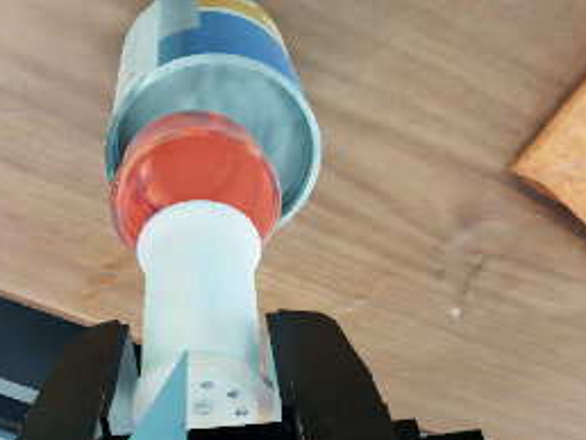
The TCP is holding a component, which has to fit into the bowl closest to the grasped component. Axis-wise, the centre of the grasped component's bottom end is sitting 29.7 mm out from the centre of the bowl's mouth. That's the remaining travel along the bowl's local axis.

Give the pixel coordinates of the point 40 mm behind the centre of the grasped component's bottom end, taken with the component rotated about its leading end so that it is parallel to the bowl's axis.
(205, 356)
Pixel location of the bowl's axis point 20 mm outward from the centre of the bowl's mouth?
(198, 246)
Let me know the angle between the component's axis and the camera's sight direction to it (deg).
41.1°
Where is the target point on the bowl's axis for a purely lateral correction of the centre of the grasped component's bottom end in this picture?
(199, 268)
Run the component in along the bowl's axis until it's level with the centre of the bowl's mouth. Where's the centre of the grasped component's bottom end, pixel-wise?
(195, 188)
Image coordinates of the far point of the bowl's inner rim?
(199, 271)
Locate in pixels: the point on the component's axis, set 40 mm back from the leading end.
(202, 376)
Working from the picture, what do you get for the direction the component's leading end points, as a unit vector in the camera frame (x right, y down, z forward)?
[-0.02, -0.63, 0.78]
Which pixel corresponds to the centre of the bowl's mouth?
(195, 207)
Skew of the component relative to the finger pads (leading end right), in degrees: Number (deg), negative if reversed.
1.4
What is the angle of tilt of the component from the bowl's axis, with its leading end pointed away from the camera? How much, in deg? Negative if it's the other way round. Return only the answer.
-8.4
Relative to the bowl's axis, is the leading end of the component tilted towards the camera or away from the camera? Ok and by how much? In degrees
Towards, 8.4°
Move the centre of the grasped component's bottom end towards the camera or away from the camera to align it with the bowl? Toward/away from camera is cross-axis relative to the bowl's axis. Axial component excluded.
Away
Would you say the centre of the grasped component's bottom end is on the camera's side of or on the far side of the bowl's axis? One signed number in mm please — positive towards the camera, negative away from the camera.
5.7
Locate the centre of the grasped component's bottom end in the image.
(199, 248)
